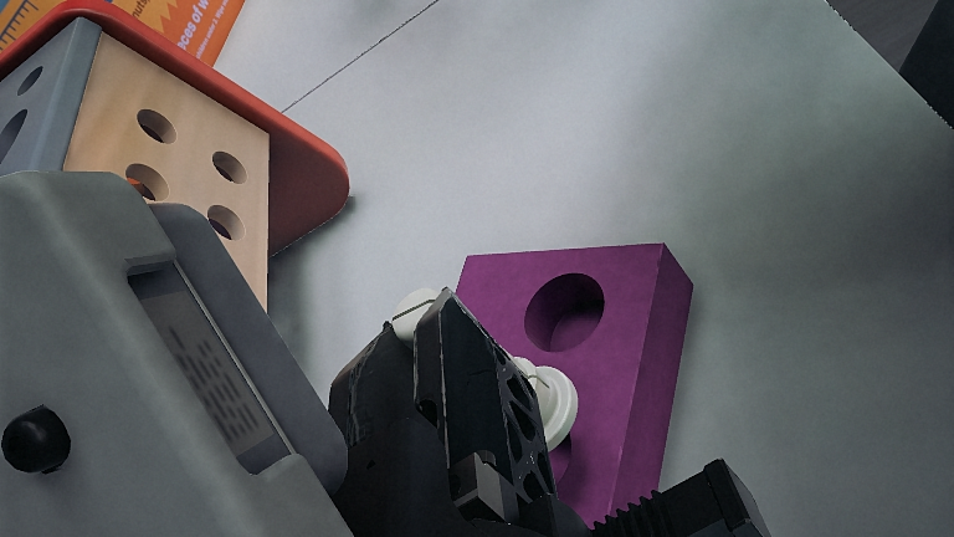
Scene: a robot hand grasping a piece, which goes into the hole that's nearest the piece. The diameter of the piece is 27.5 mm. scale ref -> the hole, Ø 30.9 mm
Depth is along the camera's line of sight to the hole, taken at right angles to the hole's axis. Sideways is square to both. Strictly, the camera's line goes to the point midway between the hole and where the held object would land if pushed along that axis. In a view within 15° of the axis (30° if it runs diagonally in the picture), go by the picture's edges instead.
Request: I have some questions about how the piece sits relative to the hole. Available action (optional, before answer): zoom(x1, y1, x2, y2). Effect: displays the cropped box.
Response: zoom(420, 127, 830, 537)
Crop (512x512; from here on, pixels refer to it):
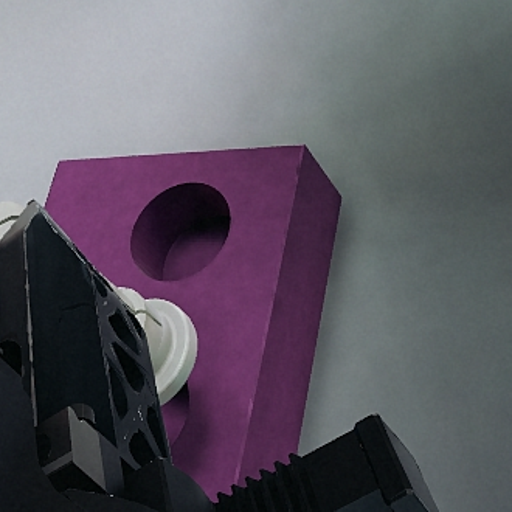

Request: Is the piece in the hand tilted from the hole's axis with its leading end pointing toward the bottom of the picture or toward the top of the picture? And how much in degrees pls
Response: 1° down

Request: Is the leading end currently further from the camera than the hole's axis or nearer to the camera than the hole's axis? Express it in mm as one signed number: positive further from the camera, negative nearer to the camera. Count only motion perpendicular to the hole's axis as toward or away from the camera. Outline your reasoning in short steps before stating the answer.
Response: Leading end at (149, 361), hole at (134, 407)
Gap along the axis ≈ 22.3 mm
Pushed straight in, it lands at (192, 395)
Its miss has a component of 40.7 px nearer to the camera
Scale that way ≈ 3.34 px/mm
Offset = 40.7 / 3.34 = 12.2 mm
Final answer: -12.2

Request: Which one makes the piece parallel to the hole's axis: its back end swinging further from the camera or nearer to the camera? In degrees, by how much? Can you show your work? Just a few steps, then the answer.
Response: If it were straight, the piece would be seen about 37° from end-on
It's seen about 44° from end-on
Its back end leans 44 - 37 = 7° further from the camera, so its leading end points nearer to the camera
Final answer: 7° nearer

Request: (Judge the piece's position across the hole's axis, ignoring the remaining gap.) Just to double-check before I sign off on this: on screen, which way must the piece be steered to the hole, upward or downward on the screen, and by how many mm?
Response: Downward, 11.0 mm

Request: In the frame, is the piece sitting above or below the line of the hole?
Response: Above
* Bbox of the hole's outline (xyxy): [83, 350, 189, 467]
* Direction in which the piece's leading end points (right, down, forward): [0.59, 0.56, 0.58]
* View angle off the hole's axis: 36°
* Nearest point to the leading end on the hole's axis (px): (89, 375)
